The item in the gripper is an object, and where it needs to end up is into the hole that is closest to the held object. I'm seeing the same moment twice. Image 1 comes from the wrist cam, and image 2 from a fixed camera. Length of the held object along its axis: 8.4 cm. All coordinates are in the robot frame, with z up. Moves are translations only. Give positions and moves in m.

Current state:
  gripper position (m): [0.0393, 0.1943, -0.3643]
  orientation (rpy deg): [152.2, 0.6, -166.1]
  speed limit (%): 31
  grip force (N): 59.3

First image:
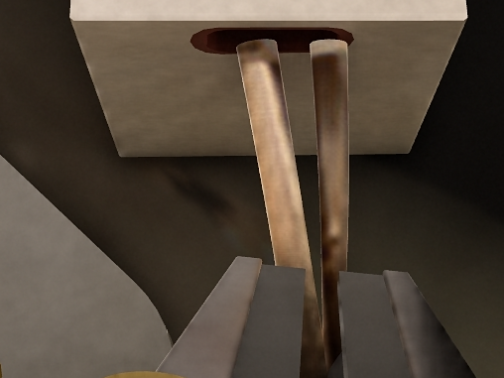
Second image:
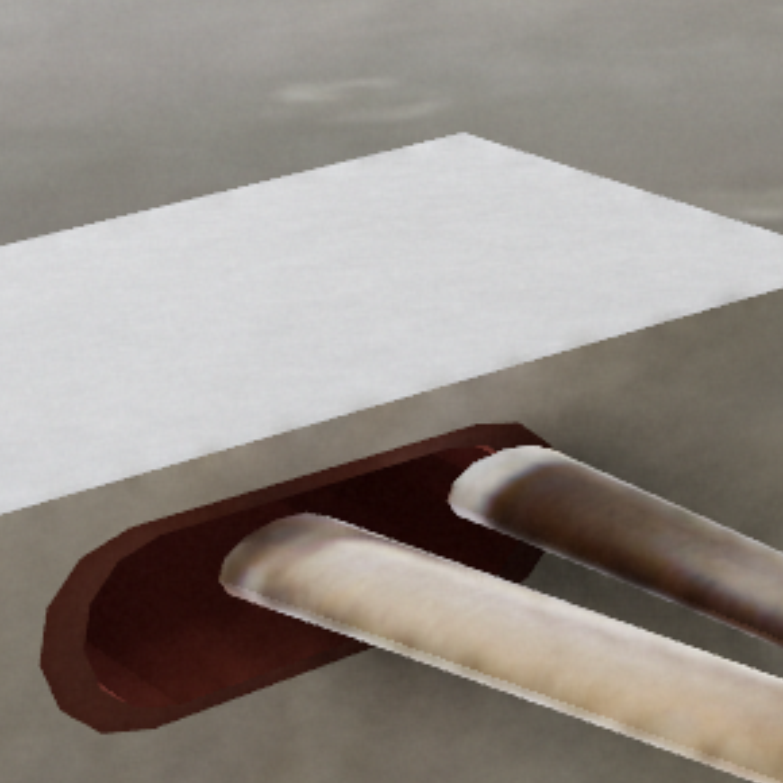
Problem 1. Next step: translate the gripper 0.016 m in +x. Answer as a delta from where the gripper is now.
[0.0160, 0.0000, 0.0000]
